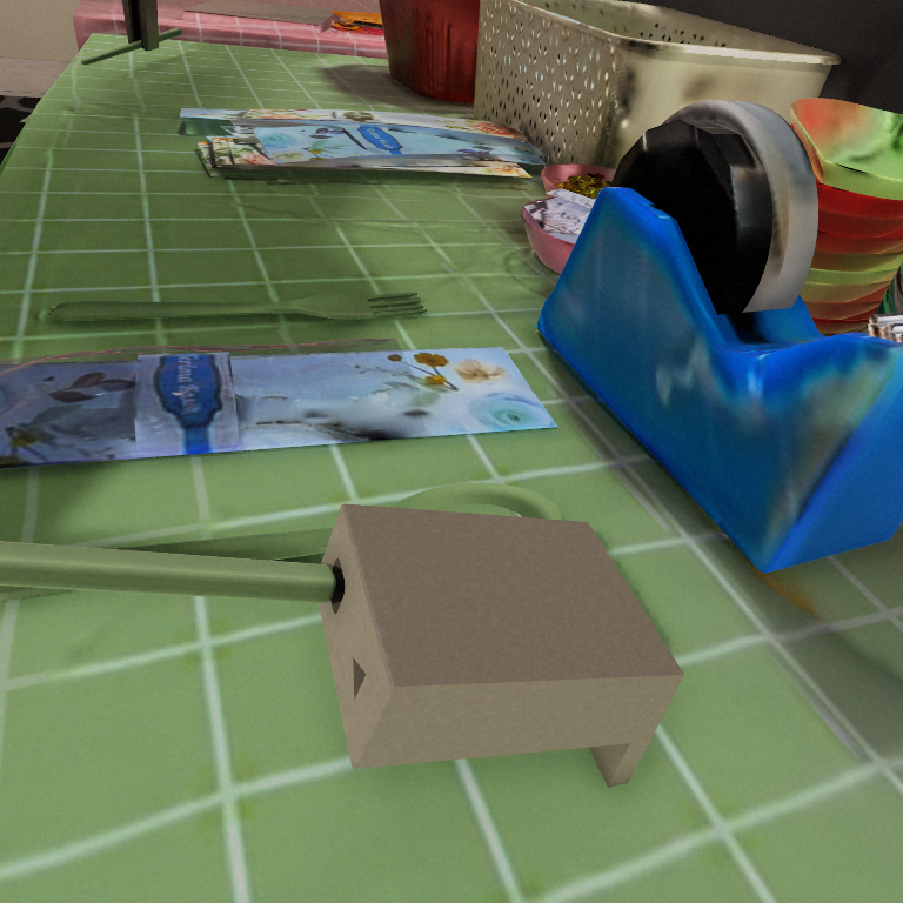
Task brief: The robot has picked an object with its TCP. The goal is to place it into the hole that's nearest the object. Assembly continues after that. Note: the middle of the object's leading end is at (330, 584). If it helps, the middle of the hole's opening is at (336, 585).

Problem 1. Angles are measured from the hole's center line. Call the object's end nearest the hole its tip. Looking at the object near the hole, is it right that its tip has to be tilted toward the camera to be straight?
Yes
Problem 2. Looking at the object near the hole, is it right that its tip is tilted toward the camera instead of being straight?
No
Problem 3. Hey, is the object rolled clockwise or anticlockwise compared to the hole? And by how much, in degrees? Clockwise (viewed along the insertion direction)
13° anticlockwise
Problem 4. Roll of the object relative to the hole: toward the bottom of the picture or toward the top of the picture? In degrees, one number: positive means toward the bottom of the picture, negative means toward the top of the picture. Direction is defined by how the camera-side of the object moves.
-13
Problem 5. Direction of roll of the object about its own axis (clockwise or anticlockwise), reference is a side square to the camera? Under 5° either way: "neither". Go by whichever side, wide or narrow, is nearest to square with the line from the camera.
Clockwise
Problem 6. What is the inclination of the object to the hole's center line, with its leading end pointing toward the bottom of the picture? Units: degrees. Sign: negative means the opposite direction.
2
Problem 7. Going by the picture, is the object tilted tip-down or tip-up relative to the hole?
tip-down
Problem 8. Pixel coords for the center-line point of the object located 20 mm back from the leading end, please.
(226, 577)
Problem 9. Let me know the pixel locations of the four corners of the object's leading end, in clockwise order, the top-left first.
(330, 561), (338, 581), (330, 607), (322, 587)
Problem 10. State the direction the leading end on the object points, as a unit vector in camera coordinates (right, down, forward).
[0.87, 0.15, 0.47]
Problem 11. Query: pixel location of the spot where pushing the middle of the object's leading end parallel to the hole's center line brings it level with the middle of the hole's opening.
(336, 584)
